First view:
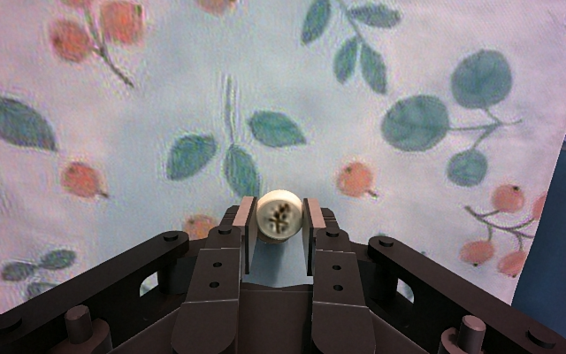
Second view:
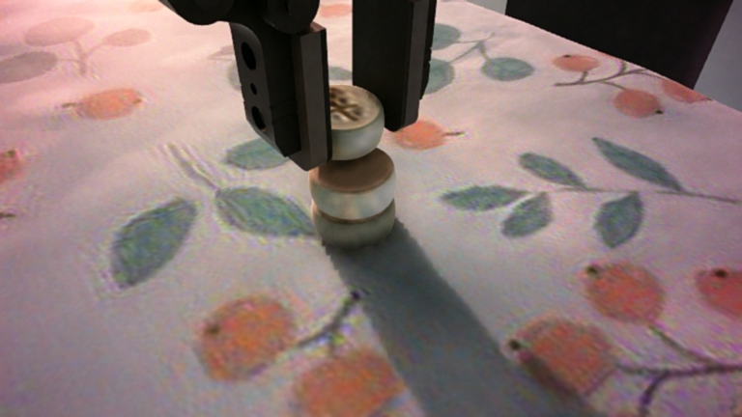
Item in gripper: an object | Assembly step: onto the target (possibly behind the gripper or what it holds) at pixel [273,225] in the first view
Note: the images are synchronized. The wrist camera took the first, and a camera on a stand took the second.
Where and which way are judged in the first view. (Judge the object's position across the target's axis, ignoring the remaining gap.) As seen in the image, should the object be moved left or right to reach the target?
Left

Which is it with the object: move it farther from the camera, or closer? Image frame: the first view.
Move it farther from the camera, 10.6 mm.

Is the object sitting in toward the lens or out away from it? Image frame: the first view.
in

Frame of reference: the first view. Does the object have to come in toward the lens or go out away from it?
out

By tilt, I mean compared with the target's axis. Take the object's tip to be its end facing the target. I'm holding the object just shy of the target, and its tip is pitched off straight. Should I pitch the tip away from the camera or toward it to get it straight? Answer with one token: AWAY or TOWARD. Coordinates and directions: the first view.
AWAY

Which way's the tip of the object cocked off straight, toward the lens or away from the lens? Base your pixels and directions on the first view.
Toward
